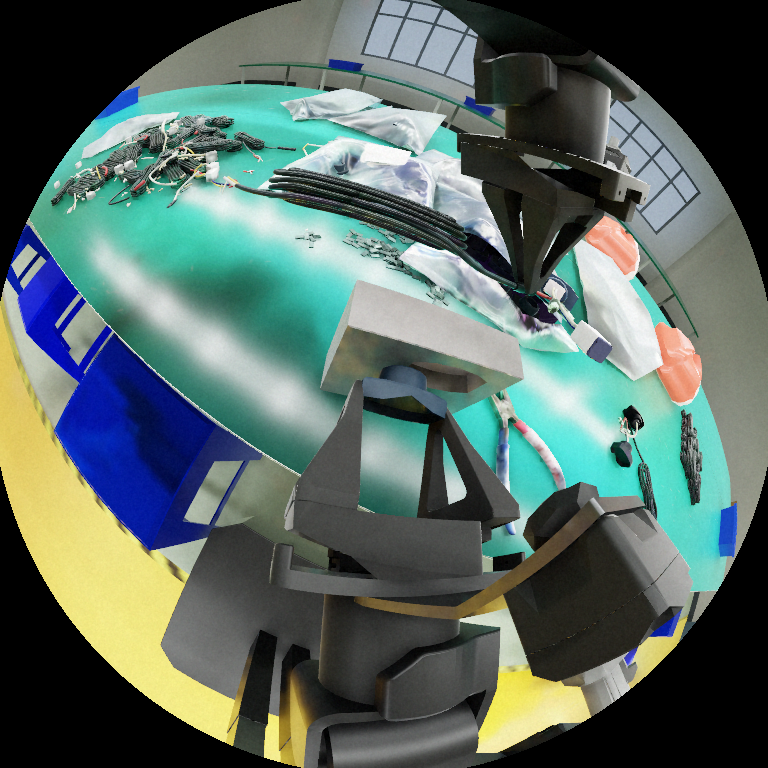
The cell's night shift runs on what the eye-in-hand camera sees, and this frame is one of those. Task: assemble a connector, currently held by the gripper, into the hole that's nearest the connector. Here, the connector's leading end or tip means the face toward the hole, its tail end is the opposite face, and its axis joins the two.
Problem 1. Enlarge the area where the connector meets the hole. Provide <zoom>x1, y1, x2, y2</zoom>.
<zoom>200, 180, 510, 490</zoom>
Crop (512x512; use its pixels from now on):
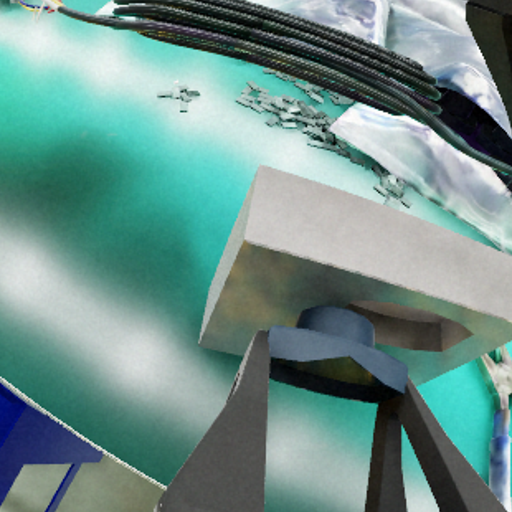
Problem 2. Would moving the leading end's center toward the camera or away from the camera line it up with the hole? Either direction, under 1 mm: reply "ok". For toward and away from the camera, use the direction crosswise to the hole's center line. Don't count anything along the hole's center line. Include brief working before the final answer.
Leading end at (337, 320), hole at (403, 328)
Gap along the axis ≈ 4.6 mm
Pushed straight in, it lands at (337, 309)
Its miss has a component of 18.2 px toward the camera
Scale that way ≈ 1.18 px/mm
Offset = 18.2 / 1.18 = 15.4 mm
Final answer: away
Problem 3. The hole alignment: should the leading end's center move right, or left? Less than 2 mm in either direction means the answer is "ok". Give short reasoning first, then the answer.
Leading end at (337, 320), hole at (403, 328)
Gap along the axis ≈ 4.6 mm
Pushed straight in, it lands at (337, 309)
Its miss has a component of 65.7 px left
Scale that way ≈ 2.65 px/mm
Offset = 65.7 / 2.65 = 24.8 mm
Final answer: right
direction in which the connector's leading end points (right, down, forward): [0.16, -0.91, 0.37]
